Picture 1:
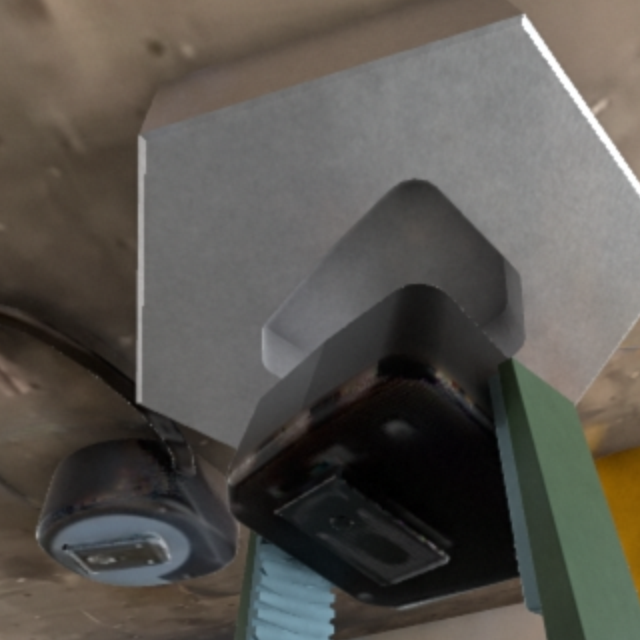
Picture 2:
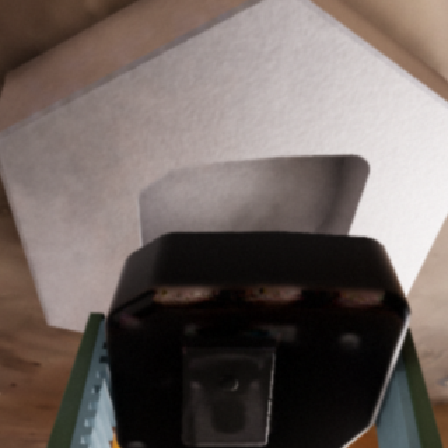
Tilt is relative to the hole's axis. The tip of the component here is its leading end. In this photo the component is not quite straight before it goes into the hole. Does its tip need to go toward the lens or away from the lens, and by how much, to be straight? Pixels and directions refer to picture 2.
Toward the lens, 15°

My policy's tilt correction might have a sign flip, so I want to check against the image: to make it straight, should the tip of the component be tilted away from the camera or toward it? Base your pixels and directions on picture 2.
The tip should be tilted toward the camera.

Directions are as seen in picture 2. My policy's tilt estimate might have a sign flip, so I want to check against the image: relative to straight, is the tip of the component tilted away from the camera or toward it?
The tip is tilted away from the camera.

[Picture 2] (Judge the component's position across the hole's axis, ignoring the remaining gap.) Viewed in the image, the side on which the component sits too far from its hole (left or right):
Left

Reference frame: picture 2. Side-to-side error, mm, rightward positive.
-6 mm

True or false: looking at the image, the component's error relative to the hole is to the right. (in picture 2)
False

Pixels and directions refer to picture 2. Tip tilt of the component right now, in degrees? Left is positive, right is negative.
-7°

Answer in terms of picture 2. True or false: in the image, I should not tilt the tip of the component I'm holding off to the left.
False

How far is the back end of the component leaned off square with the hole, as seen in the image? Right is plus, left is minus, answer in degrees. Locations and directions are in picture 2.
-7°
